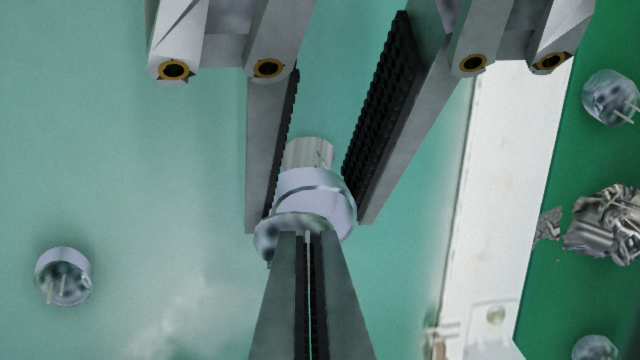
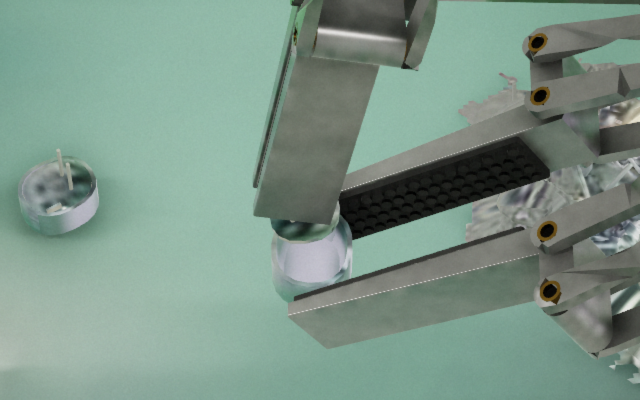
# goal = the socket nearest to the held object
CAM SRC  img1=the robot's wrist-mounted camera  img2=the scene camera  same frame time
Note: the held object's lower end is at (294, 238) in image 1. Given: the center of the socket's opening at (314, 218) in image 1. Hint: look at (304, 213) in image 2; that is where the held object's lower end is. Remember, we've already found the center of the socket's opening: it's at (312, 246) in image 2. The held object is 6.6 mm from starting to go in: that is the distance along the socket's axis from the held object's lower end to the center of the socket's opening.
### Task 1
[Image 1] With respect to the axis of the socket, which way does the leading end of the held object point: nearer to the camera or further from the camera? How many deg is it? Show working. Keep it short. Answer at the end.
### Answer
Leading end at (294, 238)
10 mm back along its center line: (294, 261)
If it were straight, that would be at (301, 257)
The difference has a component of 2.2 px further from the camera
At about 2.95 px/mm, that's 2.2 / 2.95 = 0.7 mm
Its rear end leans asin(0.7 / 10) = 4° that way, so its leading end points nearer to the camera
Final answer: nearer, 4 degrees
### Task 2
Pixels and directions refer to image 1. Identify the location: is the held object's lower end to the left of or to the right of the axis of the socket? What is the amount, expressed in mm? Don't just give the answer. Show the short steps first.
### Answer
Leading end at (294, 238), socket at (314, 218)
Gap along the axis ≈ 6.6 mm
Pushed straight in, it lands at (290, 226)
Its miss has a component of 24.5 px to the left
Scale that way ≈ 3.35 px/mm
Offset = 24.5 / 3.35 = 7.3 mm
Final answer: left, 7.3 mm
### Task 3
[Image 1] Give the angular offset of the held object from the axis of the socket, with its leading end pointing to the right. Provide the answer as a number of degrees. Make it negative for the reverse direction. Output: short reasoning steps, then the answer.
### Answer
Leading end at (294, 238)
10 mm back along its center line: (294, 261)
If it were straight, that would be at (301, 257)
The difference has a component of 8.0 px to the left
At about 3.6 px/mm, that's 8.0 / 3.6 = 2.2 mm
Its rear end leans asin(2.2 / 10) = 13° that way, so its leading end points to the right
Final answer: 13
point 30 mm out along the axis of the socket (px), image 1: (338, 275)
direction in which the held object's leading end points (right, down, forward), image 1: [-0.03, -0.58, 0.81]
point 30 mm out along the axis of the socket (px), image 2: (312, 187)
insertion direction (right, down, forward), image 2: [-0.01, 0.56, 0.83]
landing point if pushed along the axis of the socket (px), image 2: (304, 225)
